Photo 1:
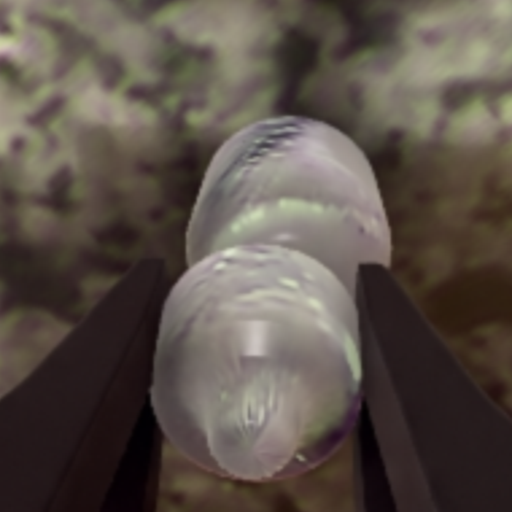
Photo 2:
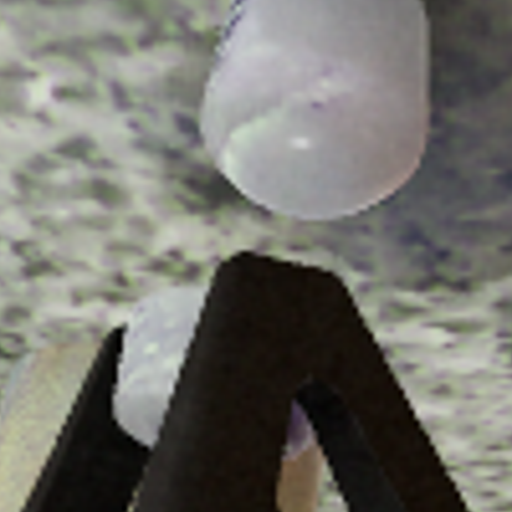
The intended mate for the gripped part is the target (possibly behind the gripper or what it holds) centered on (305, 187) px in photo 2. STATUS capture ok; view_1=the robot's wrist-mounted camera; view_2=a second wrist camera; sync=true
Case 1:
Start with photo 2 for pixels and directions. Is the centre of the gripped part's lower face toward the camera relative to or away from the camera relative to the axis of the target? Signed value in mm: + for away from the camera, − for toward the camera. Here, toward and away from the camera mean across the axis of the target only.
0

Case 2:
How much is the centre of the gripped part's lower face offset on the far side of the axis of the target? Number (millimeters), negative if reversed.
0

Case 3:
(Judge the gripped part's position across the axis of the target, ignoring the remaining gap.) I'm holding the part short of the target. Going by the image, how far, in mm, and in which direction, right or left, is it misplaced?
6 mm, left

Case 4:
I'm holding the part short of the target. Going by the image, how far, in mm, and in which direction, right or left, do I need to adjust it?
6 mm, right
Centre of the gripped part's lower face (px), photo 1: (260, 329)
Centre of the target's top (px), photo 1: (287, 282)
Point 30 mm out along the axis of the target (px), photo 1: (283, 417)
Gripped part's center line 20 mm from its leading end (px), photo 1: (251, 443)
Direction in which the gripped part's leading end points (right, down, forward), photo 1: [0.03, -0.37, 0.93]
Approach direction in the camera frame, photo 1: [0.03, -0.35, 0.94]
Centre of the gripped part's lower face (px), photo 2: (228, 329)
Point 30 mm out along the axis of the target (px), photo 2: (272, 405)
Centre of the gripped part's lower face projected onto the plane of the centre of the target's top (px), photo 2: (255, 178)
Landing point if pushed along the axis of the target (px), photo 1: (266, 245)

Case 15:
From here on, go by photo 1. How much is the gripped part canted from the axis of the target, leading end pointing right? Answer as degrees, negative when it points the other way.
0

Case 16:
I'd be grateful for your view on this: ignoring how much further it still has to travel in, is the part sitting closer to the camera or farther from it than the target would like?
closer
